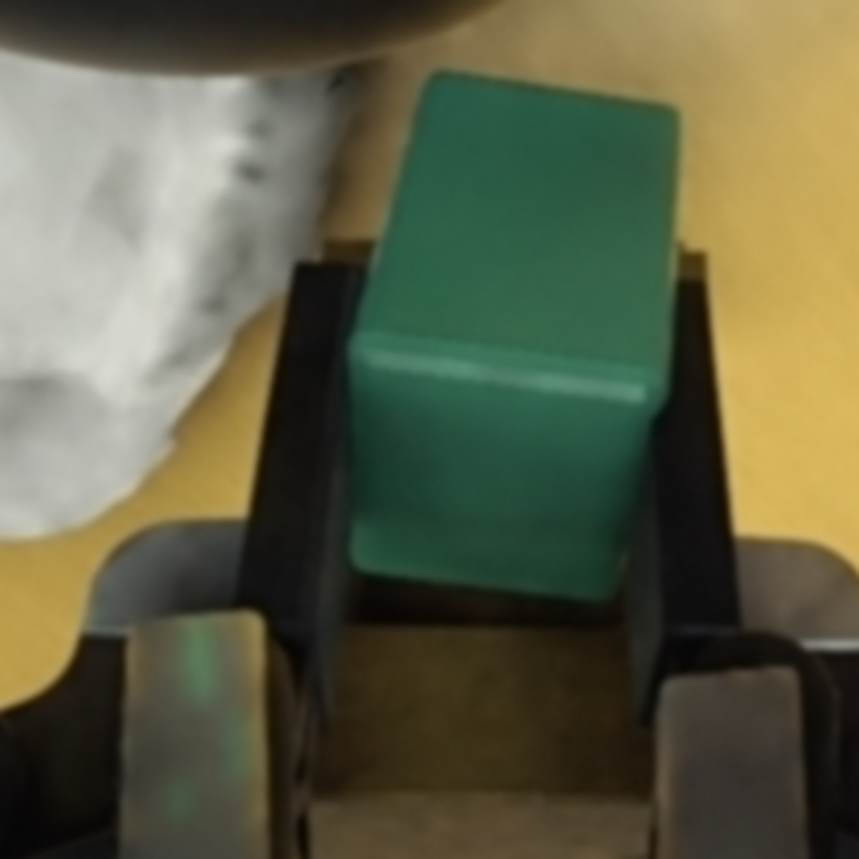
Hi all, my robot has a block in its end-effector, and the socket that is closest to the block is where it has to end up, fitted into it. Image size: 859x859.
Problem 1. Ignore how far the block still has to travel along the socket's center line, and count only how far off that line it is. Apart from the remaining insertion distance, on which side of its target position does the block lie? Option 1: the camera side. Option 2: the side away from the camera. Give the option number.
1
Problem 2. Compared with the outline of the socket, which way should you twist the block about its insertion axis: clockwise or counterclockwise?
Twist it counterclockwise.
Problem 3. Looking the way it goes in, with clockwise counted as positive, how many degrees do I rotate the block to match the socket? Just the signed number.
-4
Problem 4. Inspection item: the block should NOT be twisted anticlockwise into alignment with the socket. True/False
False
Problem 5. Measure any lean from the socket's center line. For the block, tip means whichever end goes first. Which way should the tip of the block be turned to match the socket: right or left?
Right
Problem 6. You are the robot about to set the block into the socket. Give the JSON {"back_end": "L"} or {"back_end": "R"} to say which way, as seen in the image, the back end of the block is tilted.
{"back_end": "R"}
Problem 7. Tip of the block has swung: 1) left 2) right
1
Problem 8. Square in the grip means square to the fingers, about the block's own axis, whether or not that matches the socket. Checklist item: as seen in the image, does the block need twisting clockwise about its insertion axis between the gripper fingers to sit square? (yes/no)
No
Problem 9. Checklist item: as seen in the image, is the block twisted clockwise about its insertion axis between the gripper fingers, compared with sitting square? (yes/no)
Yes
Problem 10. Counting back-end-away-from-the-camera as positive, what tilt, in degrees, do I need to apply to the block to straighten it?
-4 degrees
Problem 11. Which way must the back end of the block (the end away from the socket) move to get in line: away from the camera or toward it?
Toward it
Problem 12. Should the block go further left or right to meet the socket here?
left
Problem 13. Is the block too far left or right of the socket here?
right
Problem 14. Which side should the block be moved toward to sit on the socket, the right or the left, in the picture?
left
